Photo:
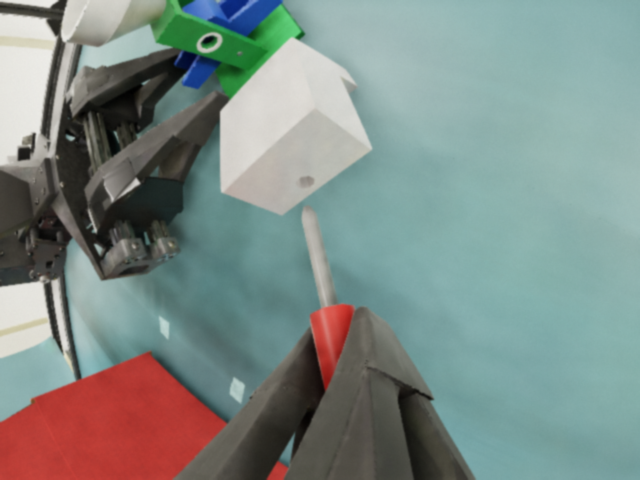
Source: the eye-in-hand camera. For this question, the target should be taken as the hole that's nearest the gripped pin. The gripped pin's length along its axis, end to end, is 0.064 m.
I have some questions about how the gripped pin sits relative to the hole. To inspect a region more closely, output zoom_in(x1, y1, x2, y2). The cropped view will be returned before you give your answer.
zoom_in(220, 150, 360, 290)
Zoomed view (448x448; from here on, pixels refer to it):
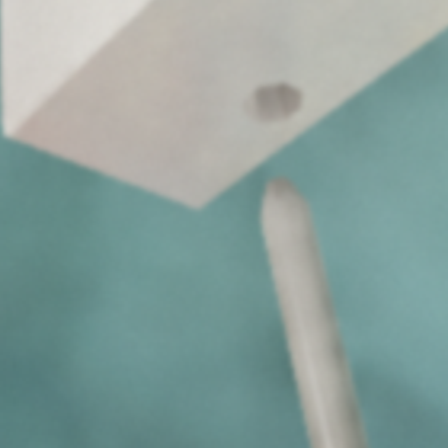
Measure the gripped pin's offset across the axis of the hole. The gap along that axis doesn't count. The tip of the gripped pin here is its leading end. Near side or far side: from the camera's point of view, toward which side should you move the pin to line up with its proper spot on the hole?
Near side
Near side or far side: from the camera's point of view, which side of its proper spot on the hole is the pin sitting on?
Far side
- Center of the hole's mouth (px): (272, 104)
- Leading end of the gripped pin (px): (278, 182)
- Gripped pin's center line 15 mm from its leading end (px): (306, 302)
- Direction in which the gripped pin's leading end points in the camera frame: [-0.21, -0.85, 0.49]
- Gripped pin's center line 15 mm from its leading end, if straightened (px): (305, 303)
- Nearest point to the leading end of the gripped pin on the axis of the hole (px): (284, 156)
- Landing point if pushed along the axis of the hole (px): (266, 130)
